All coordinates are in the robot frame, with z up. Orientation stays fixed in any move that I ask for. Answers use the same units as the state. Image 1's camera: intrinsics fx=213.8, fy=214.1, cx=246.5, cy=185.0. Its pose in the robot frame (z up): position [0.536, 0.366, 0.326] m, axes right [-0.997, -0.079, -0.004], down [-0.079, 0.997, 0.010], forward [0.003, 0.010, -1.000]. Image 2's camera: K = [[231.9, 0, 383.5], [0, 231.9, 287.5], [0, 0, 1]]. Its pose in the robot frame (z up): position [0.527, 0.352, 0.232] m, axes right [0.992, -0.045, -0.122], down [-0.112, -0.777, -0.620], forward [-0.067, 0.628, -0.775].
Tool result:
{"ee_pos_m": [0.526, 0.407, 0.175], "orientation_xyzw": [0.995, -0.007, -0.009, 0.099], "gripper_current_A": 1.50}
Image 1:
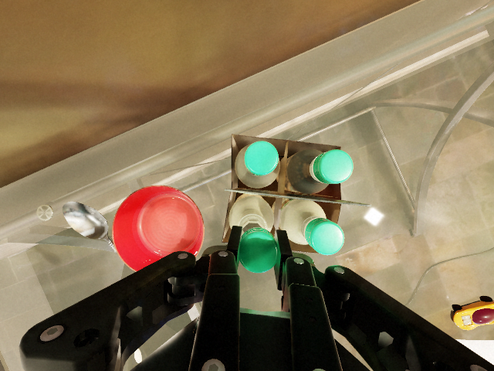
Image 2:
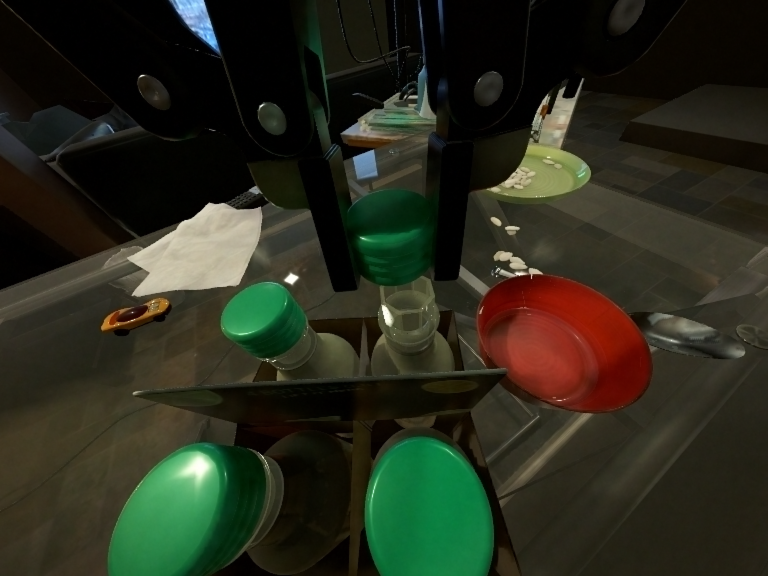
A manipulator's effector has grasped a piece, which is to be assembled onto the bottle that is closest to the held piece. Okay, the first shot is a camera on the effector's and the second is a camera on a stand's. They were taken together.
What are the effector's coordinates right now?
[0.526, 0.407, 0.175]

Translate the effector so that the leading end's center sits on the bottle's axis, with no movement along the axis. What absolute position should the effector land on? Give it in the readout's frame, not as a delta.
[0.529, 0.402, 0.175]
